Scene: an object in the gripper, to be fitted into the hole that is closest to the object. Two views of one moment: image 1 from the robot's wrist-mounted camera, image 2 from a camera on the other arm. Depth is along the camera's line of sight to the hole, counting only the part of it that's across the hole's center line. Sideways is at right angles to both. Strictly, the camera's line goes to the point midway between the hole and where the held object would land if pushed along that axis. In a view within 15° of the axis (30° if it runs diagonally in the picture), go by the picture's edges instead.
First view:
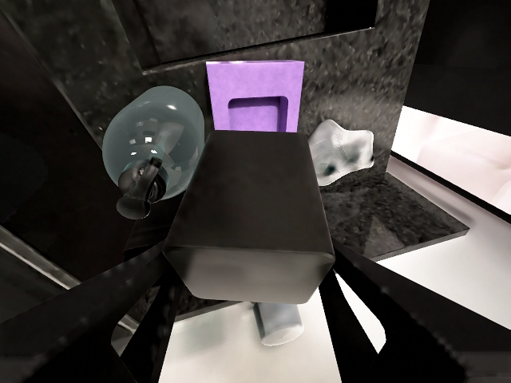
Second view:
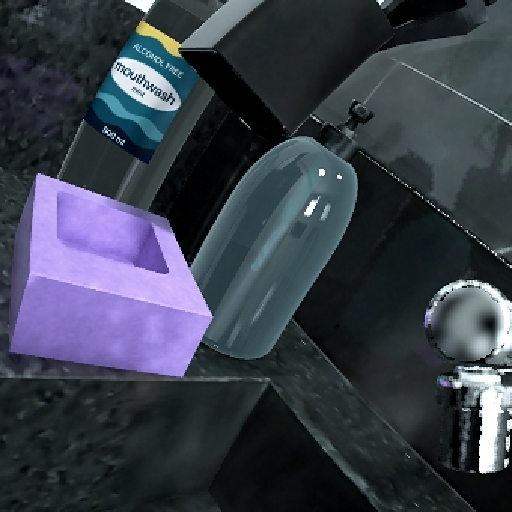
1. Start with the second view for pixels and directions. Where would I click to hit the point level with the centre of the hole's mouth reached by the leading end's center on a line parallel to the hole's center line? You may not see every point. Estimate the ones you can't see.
[143, 241]

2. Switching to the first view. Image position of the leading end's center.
[257, 169]

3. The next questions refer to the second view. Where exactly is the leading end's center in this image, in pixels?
[230, 90]

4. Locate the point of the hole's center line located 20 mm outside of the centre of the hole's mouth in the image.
[124, 199]

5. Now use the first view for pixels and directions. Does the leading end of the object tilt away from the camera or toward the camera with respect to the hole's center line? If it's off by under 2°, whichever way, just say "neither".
toward

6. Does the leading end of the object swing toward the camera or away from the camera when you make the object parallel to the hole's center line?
away

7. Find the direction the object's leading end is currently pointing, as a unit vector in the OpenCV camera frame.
[0.05, -0.72, 0.69]

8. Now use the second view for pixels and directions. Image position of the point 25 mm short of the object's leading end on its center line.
[263, 58]

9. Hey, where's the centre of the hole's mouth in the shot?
[109, 230]

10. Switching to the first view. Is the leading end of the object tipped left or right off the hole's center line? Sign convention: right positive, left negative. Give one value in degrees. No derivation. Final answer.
17.8

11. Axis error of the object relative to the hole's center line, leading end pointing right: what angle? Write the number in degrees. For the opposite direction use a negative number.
17.8

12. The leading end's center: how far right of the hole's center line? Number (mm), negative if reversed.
-20.0

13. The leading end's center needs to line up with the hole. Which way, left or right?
right

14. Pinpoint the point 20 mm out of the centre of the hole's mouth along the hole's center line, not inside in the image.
[262, 133]

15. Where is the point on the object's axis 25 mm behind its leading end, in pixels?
[255, 192]

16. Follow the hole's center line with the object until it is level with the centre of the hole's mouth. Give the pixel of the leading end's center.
[240, 129]

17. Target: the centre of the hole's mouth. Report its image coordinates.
[258, 127]

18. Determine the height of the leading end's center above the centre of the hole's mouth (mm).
97.3 mm

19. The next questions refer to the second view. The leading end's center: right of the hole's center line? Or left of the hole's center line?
right

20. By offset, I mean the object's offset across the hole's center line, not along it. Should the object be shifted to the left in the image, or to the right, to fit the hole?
It should be shifted to the left.
